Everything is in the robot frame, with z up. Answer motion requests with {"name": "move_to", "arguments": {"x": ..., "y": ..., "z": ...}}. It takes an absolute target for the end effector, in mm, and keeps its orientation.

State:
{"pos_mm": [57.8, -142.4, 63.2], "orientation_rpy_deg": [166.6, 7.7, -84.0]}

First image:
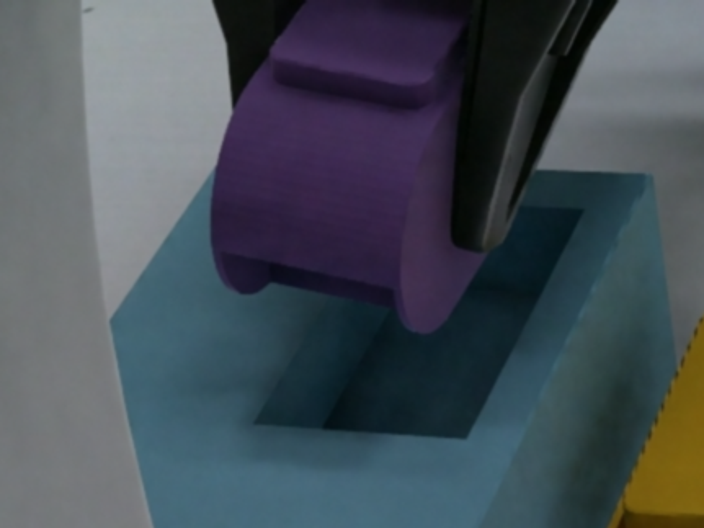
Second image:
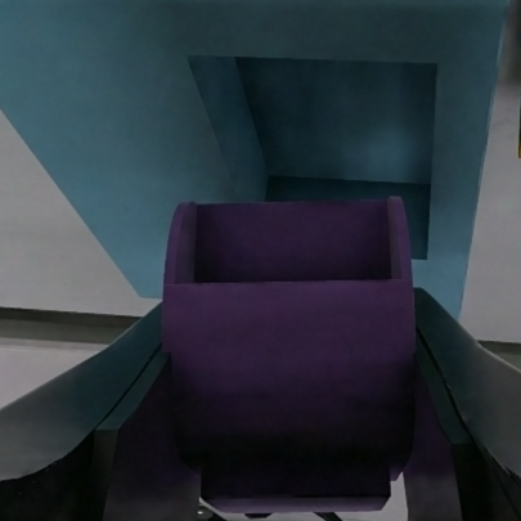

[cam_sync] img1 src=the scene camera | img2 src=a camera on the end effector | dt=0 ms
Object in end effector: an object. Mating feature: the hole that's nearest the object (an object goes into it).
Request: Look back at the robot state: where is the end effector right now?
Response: [57.8, -142.4, 63.2]

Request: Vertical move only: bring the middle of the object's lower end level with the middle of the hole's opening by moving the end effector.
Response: {"name": "move_to", "arguments": {"x": 57.8, "y": -142.4, "z": 50.4}}
